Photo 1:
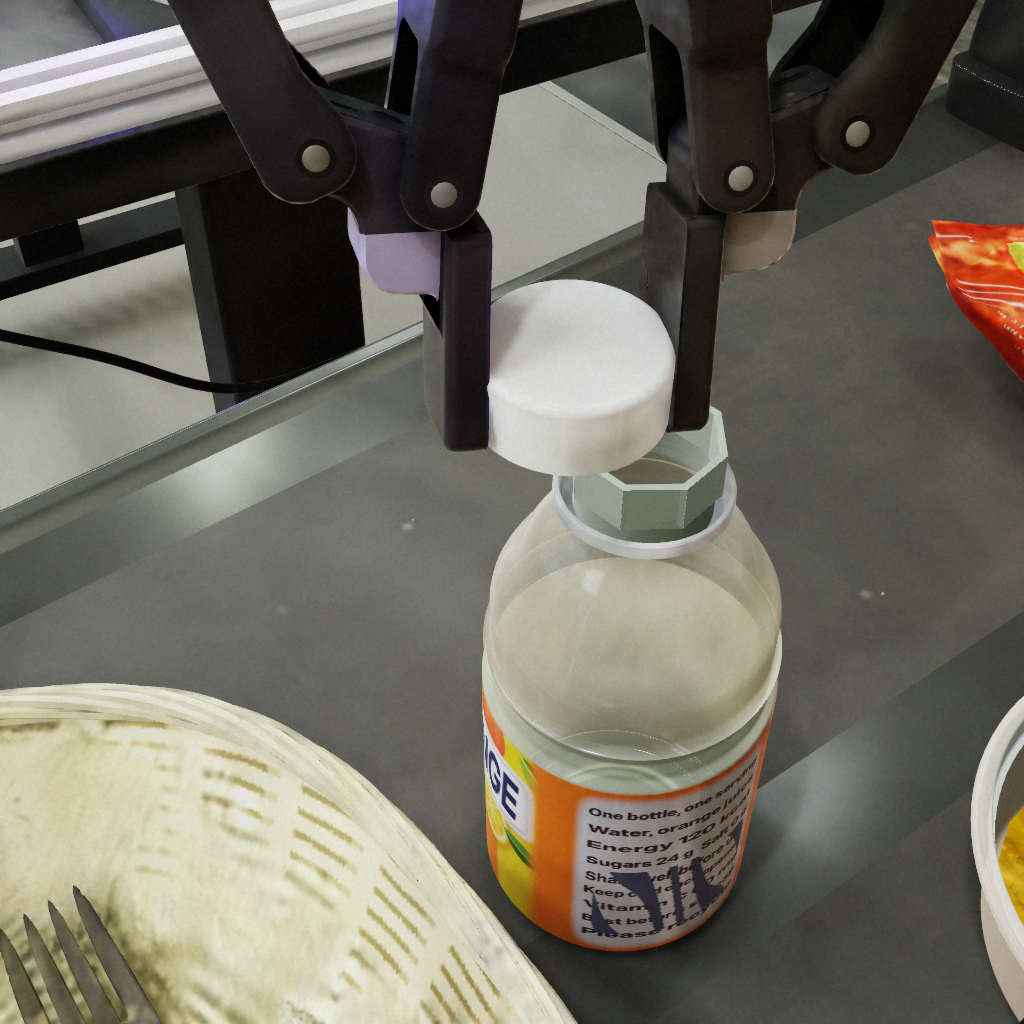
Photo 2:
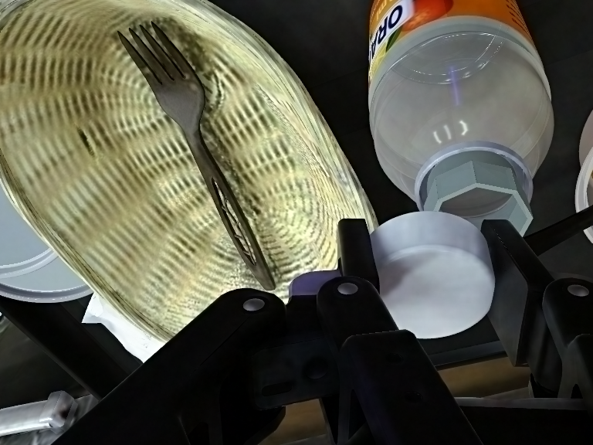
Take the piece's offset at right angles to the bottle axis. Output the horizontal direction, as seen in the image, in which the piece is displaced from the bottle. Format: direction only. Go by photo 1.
left
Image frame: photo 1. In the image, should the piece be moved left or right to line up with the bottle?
Right
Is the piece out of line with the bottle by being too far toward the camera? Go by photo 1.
Yes
